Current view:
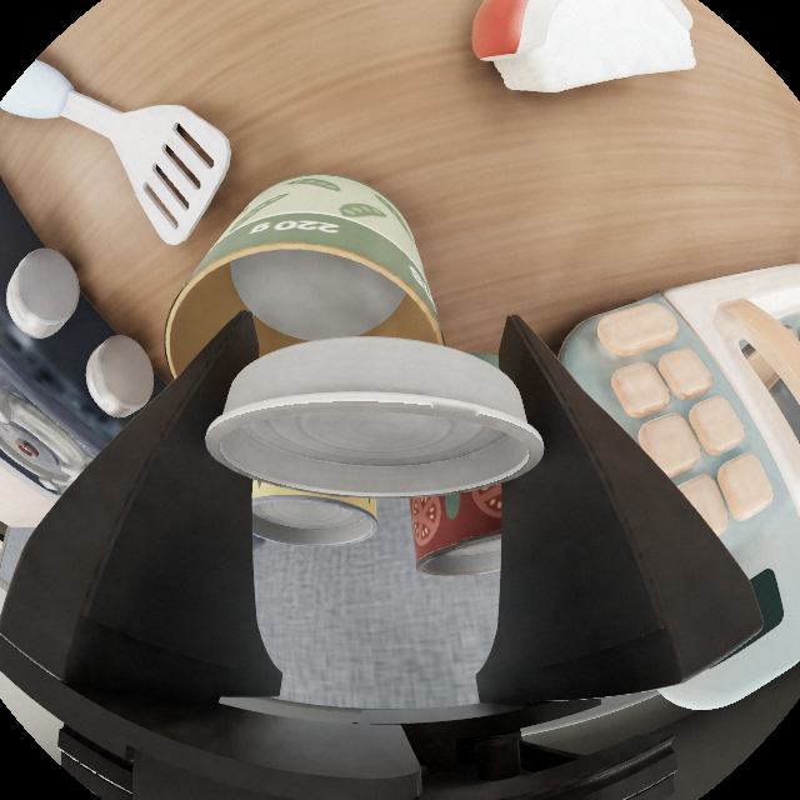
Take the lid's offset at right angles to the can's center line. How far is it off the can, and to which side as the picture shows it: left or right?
16.2 mm to the right

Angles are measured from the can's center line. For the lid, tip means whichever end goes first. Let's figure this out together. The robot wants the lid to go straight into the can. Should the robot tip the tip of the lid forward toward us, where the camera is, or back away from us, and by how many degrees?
Back away from us, 15 degrees.

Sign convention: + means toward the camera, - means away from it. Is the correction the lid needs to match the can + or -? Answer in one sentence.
The correction is +.

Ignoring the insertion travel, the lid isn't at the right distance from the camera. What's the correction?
Bring it closer to the camera.

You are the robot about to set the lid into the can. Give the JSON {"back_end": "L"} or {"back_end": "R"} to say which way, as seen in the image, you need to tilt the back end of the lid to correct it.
{"back_end": "R"}

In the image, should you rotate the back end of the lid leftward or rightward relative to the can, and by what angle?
Rightward, 2°

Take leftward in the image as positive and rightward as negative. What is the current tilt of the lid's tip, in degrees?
-2°
